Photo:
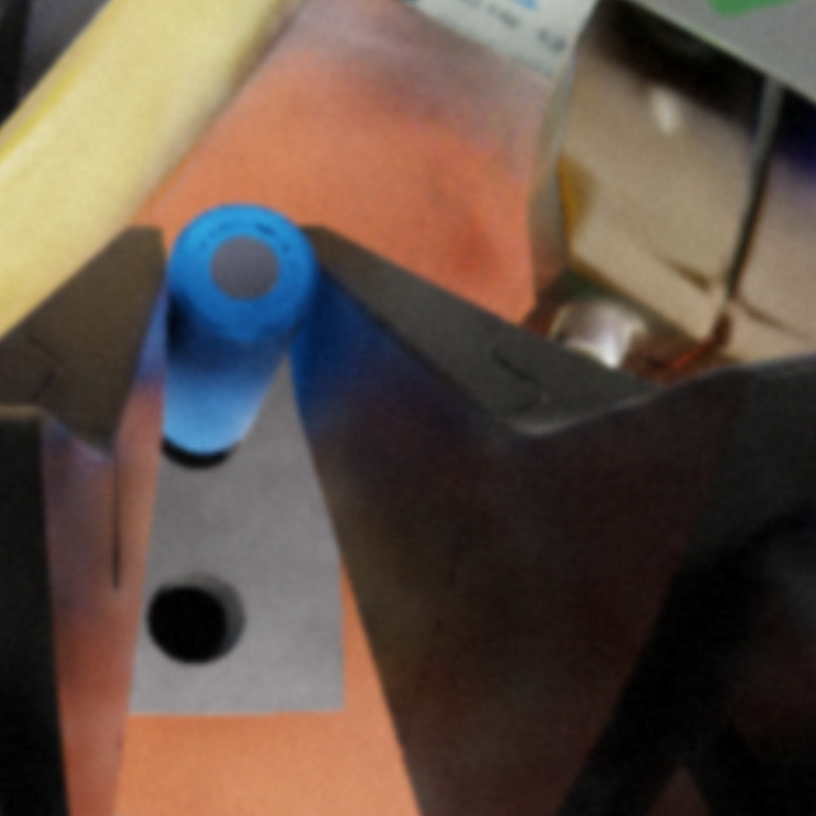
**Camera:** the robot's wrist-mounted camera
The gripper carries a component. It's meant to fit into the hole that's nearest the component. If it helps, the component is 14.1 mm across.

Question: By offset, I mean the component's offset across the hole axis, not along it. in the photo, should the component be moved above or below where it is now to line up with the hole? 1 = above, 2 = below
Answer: 1
